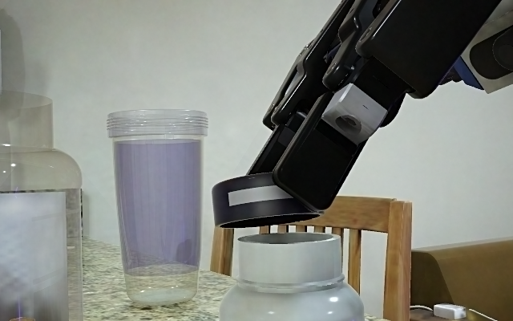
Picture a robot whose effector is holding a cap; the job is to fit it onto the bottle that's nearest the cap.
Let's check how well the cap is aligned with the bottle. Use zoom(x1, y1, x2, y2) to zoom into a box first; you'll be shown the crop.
zoom(140, 61, 400, 321)
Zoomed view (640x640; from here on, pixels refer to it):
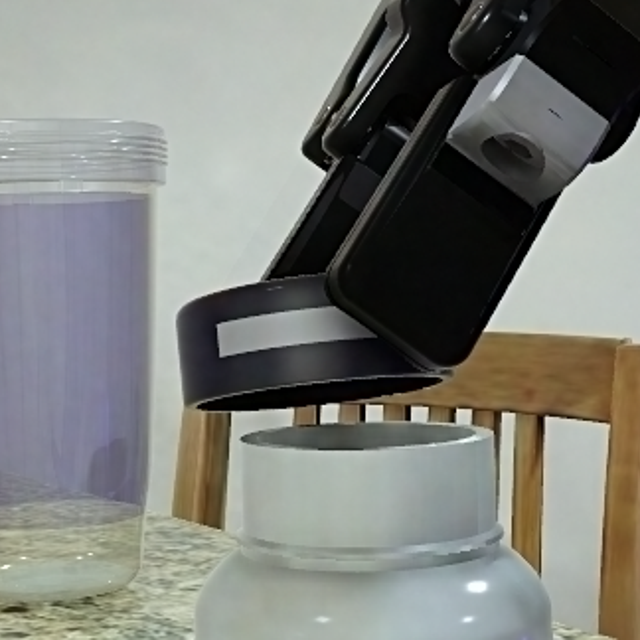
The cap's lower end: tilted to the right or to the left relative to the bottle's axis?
Right
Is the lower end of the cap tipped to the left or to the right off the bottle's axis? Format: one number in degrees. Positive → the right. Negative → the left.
4.8
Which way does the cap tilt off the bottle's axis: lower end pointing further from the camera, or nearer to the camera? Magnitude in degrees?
Nearer, 9.7°
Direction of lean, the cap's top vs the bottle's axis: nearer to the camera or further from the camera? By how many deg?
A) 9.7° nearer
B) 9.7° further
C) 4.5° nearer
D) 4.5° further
B
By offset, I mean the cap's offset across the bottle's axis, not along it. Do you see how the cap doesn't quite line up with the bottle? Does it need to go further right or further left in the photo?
It needs to go further right.
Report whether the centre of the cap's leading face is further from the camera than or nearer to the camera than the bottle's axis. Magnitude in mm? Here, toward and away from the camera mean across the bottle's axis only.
Unclear from this view: probably between 1.0 mm further and 12.0 mm further. A closer look or another angle would help.
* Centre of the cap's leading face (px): x=319, y=394
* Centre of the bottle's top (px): x=366, y=434
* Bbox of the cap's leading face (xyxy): [184, 374, 455, 412]
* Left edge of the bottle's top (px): x=238, y=438
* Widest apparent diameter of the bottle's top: 254 px
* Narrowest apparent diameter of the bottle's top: 28 px
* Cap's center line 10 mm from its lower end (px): x=312, y=327
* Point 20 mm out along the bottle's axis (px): x=361, y=293
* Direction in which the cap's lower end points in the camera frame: [0.11, 0.98, -0.19]
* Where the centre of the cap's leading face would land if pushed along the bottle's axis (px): x=320, y=430
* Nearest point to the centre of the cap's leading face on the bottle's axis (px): x=365, y=397
